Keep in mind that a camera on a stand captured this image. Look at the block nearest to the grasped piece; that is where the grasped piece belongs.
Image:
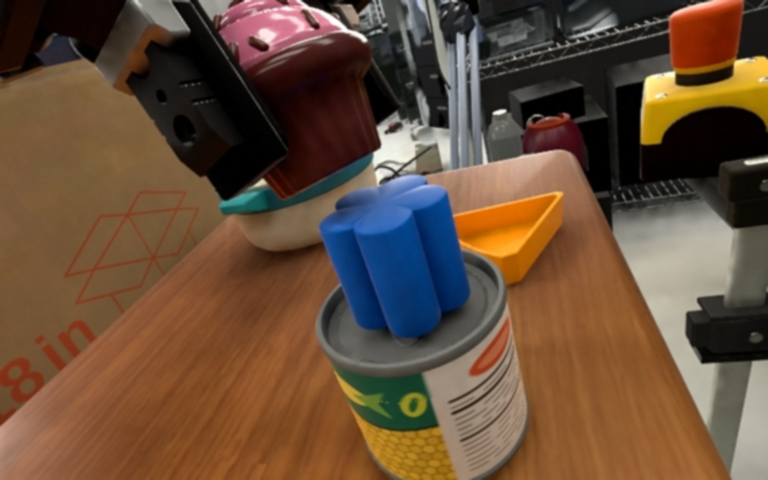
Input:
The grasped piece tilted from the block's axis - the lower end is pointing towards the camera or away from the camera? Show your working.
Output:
If it were straight, the grasped piece would be seen about 74° from end-on
It's seen about 91° from end-on
Its upper end leans 91 - 74 = 17° away from the camera, so its lower end points towards the camera
Answer: Towards
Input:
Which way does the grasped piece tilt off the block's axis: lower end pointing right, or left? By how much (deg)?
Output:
9 degrees right
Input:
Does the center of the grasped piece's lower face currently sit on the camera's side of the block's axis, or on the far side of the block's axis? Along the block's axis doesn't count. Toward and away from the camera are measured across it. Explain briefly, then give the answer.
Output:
Lower end at (332,174), block at (381,202)
Gap along the axis ≈ 11.0 mm
Pushed straight on, it lands at (344,207)
Its miss has a component of 6.2 px away from the camera
Scale that way ≈ 1.22 px/mm
Offset = 6.2 / 1.22 = 5.1 mm
Answer: Far side
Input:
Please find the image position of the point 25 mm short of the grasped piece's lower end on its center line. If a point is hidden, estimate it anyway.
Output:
(289,94)
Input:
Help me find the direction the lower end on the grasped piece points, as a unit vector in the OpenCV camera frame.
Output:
[0.47, 0.87, 0.17]
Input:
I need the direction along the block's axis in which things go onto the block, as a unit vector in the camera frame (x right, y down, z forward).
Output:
[0.28, 0.85, 0.44]
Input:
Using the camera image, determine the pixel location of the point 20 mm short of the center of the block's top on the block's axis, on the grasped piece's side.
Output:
(360,136)
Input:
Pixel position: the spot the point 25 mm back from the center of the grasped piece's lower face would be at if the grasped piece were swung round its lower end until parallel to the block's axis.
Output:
(301,87)
